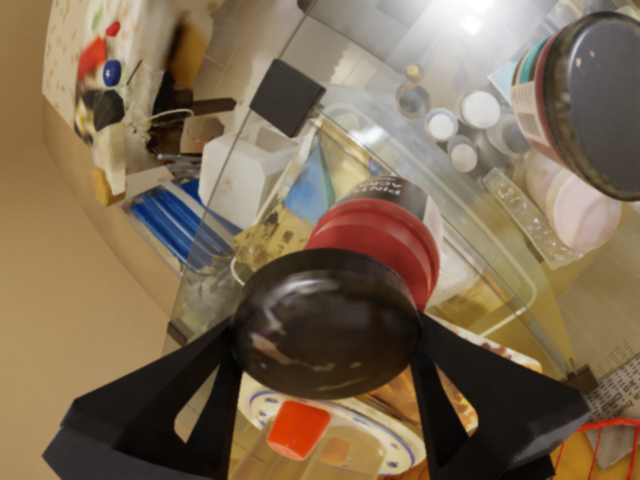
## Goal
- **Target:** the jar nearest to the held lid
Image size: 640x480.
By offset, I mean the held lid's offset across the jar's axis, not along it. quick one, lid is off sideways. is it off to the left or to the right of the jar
to the left
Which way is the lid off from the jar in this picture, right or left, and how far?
Left, 4.9 mm
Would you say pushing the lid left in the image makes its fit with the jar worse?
Yes
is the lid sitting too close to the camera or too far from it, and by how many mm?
too far from the camera, 3.1 mm
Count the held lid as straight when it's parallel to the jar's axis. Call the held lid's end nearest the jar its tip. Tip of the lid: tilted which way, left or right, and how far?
22.4° to the left
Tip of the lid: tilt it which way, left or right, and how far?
22.4° to the right
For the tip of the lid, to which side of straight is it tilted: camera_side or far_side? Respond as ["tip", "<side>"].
["tip", "far_side"]
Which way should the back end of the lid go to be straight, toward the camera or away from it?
Away from the camera, by 8.1°.
